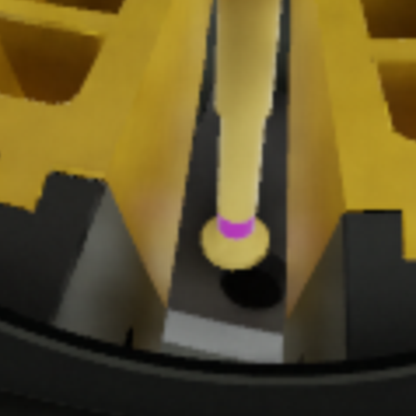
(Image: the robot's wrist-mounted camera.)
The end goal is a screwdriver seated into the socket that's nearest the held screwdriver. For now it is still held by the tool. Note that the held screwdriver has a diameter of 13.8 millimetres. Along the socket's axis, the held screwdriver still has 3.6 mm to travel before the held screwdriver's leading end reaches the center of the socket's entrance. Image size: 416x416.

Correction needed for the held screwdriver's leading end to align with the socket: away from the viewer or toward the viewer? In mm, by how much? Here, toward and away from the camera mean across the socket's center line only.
toward, 5.2 mm

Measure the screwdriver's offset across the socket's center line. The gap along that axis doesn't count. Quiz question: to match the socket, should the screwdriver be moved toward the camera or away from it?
Toward it

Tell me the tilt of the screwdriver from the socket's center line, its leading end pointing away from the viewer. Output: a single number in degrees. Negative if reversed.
-9

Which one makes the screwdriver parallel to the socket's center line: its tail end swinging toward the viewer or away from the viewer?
toward

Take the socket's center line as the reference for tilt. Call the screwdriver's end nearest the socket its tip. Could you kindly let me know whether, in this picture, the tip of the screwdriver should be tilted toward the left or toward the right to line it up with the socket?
The tip should be tilted toward the left.

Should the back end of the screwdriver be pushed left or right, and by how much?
Right, 7°

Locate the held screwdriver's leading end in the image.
(234, 246)

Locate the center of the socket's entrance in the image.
(255, 278)

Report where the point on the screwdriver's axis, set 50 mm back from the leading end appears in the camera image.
(243, 101)

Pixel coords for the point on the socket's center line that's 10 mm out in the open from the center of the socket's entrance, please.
(261, 265)

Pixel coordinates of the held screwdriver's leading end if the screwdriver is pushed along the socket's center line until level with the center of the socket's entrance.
(233, 251)
